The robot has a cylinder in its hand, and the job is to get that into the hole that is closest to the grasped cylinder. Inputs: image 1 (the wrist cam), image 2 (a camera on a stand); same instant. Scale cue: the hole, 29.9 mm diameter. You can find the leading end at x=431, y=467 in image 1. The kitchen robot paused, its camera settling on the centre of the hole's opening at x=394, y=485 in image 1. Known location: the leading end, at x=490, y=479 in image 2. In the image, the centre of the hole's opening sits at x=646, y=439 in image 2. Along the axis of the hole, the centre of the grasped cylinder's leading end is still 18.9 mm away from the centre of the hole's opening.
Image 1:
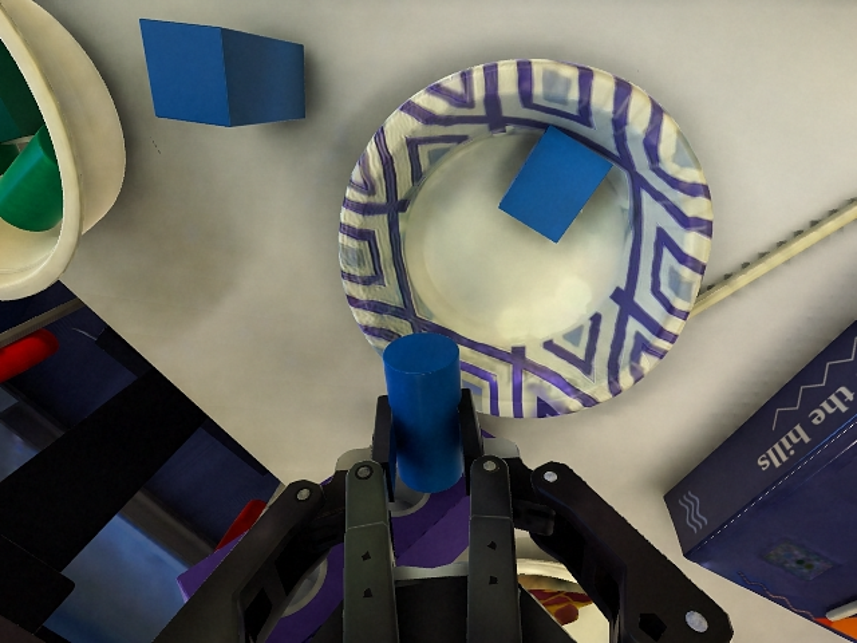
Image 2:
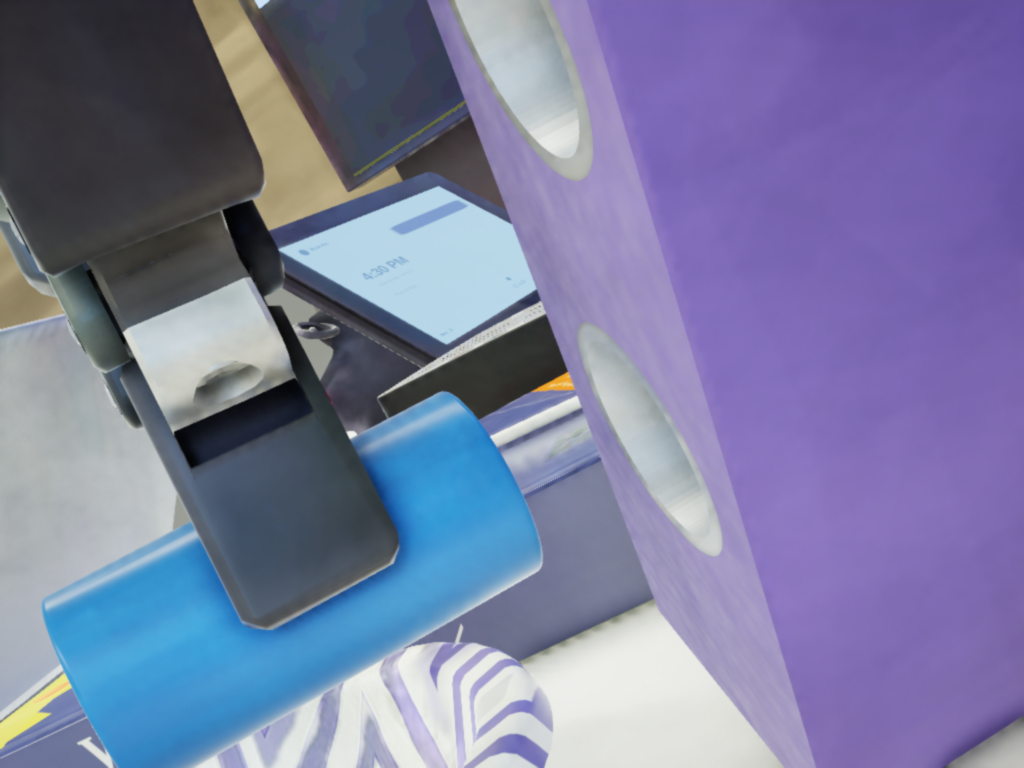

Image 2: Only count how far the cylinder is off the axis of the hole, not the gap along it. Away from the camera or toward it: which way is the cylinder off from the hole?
away
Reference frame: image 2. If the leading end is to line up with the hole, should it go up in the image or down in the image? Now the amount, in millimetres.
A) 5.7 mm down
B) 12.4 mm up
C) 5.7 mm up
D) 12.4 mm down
A
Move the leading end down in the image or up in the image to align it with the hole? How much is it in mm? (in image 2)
5.7 mm down
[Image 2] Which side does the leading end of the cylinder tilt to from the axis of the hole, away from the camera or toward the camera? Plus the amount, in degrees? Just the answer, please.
7 degrees away
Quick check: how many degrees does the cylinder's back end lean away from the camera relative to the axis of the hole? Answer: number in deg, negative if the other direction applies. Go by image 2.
-7
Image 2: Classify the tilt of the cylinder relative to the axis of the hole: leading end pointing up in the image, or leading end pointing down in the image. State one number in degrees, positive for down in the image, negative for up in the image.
1
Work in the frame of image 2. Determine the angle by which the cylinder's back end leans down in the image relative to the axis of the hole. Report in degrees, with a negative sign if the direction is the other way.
-1
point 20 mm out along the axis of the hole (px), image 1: x=395, y=453
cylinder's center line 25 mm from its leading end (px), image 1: x=427, y=423
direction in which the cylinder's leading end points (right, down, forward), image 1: [0.07, 0.88, 0.47]
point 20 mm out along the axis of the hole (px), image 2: x=515, y=514
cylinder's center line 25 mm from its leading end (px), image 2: x=335, y=566
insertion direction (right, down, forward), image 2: [0.86, -0.48, 0.15]
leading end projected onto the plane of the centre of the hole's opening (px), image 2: x=604, y=415
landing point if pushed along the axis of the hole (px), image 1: x=429, y=497
